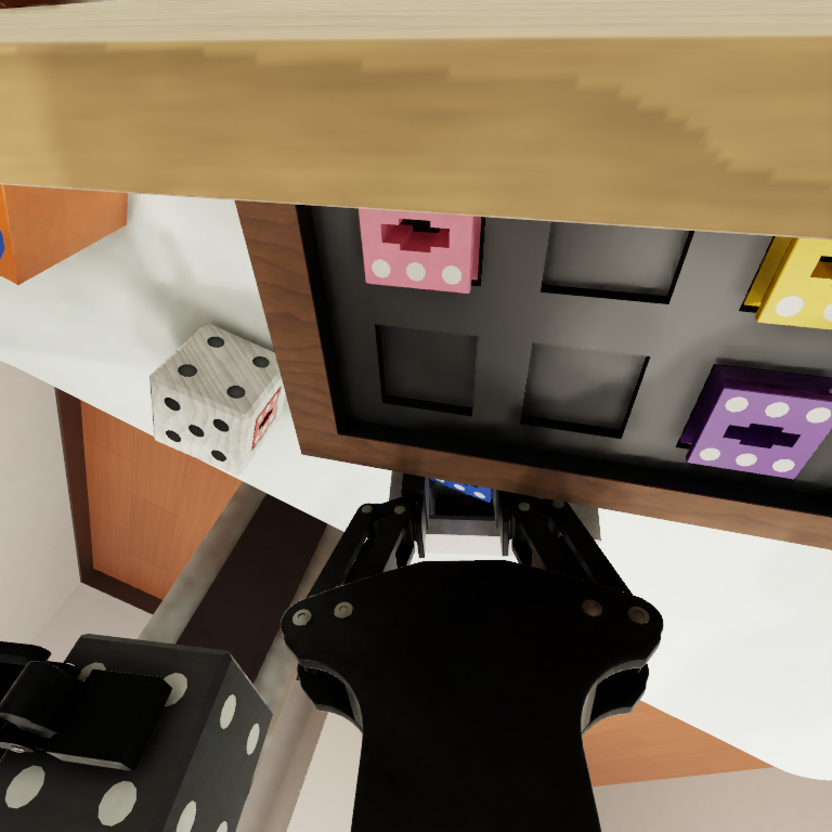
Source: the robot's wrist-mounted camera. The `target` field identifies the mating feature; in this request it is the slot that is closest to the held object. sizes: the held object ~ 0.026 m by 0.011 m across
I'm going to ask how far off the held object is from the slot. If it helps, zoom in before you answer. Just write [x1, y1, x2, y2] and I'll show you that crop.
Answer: [420, 410, 560, 550]
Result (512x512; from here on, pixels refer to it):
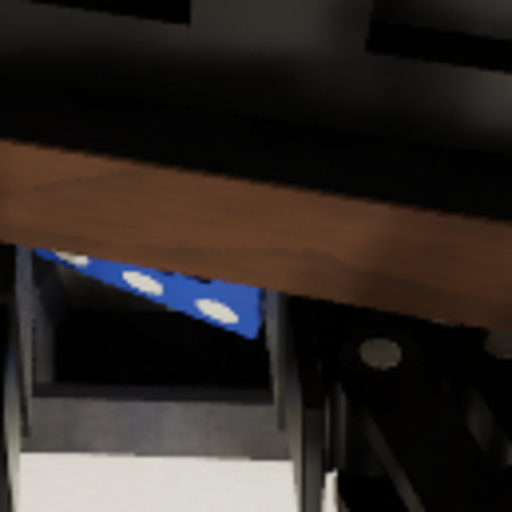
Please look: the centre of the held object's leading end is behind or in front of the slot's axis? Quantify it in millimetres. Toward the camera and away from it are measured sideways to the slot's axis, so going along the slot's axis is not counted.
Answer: 6.5 mm behind
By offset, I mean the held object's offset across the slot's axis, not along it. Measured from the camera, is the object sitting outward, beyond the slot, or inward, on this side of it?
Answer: Outward
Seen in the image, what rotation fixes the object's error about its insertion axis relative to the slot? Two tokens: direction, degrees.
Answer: anticlockwise 20
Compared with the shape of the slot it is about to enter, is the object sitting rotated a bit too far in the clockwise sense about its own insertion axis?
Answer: Yes
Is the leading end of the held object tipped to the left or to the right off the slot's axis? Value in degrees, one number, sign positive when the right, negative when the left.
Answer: -4
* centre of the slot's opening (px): (164,325)
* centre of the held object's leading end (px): (161,257)
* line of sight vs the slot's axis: 18°
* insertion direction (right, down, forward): [0.16, 0.45, 0.88]
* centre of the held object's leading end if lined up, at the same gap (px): (161,315)
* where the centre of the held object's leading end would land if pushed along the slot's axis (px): (164,267)
